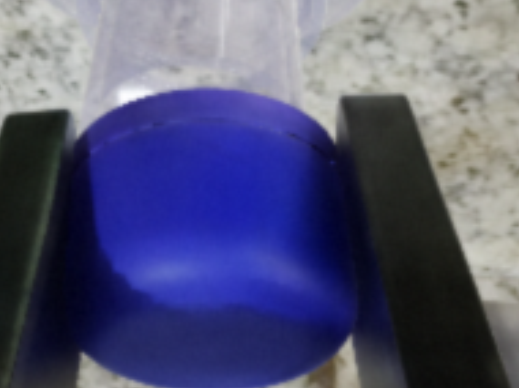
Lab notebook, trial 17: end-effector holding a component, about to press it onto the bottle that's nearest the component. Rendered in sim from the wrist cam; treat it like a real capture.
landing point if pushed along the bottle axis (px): x=202, y=162
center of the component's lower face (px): x=202, y=172
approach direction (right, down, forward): [0.10, -0.68, 0.72]
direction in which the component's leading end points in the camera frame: [0.04, -0.74, 0.67]
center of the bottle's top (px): x=191, y=135
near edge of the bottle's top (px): x=195, y=51
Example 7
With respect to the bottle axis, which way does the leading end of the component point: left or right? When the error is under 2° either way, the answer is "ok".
left
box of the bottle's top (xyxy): [80, 53, 308, 203]
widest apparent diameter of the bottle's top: 228 px
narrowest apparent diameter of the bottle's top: 149 px
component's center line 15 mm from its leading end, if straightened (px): x=197, y=291
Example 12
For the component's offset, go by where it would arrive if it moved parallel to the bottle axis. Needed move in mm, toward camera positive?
4.7 mm
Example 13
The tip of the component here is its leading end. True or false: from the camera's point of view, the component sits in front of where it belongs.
False
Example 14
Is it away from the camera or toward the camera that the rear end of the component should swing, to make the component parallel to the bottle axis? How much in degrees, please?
4° toward
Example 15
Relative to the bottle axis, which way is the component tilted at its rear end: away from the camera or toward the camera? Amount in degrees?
4° away
